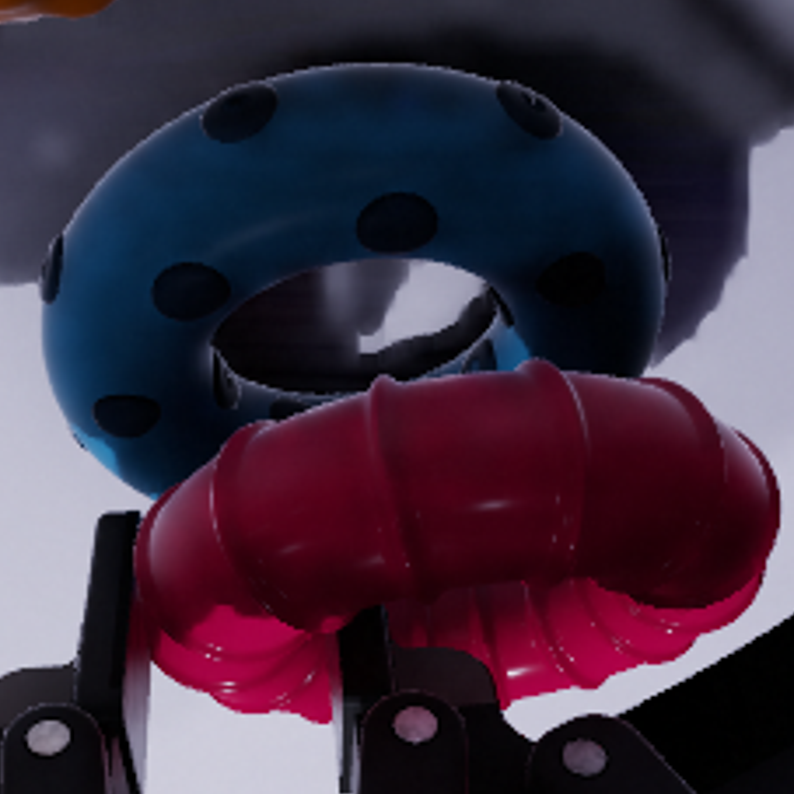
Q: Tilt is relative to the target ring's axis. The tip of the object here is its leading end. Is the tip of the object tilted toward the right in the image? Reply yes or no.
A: yes
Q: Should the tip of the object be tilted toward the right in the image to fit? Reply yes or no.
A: no
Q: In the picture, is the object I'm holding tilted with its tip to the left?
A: No
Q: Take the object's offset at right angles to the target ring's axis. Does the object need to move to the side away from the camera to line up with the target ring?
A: No
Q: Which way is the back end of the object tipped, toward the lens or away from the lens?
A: Away from the lens
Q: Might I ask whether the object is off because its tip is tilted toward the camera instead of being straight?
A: Yes
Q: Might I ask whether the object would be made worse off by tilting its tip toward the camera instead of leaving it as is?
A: Yes
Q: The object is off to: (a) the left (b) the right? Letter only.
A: b
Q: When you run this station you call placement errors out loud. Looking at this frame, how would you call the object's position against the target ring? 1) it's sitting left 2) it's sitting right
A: 2
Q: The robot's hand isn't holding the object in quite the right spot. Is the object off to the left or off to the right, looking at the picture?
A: It's off to the right.
